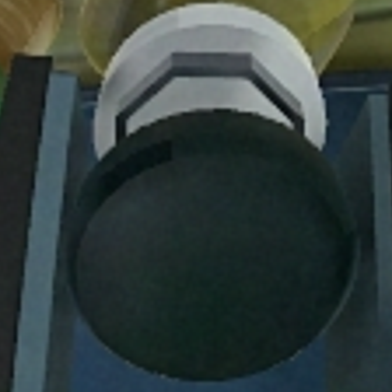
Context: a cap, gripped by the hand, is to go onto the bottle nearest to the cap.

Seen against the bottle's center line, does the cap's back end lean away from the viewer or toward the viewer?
Toward

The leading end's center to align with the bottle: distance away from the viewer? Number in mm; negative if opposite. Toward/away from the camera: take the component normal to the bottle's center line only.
0

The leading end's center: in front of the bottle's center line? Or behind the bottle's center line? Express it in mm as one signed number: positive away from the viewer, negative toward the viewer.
0
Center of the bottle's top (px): (209, 154)
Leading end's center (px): (210, 236)
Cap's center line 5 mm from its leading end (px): (211, 257)
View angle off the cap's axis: 28°
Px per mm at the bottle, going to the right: 7.5
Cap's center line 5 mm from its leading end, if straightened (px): (210, 261)
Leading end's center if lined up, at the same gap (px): (209, 236)
